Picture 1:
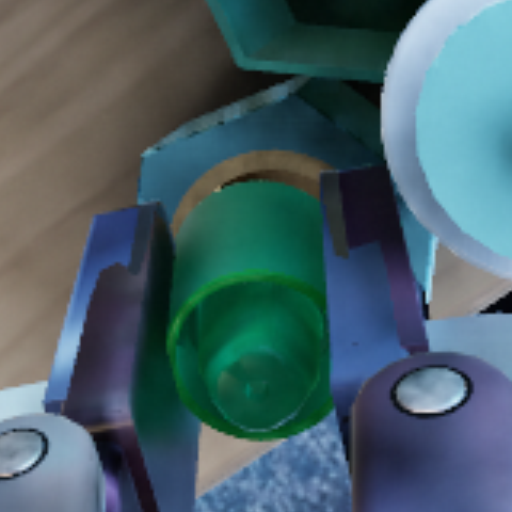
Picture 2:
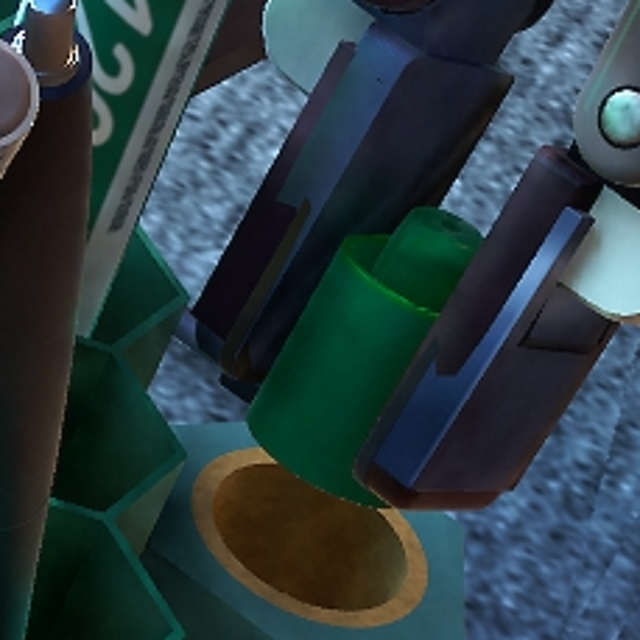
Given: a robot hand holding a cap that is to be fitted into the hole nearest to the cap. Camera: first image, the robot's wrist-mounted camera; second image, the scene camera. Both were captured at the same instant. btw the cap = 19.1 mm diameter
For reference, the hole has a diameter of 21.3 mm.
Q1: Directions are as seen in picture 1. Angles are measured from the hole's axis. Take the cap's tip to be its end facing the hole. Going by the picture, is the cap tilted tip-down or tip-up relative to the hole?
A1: tip-up
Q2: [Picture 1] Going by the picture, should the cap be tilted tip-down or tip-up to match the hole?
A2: tip-down
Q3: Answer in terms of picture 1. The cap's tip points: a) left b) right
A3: a
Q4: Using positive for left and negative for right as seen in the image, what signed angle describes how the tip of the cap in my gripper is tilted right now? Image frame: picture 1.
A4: 9°
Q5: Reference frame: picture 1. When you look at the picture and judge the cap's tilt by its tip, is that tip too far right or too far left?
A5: The tip is too far left.
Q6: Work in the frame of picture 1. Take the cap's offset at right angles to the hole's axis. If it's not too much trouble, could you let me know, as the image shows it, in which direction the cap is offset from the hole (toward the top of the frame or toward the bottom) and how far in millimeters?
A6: Toward the top of the frame, 2.6 mm
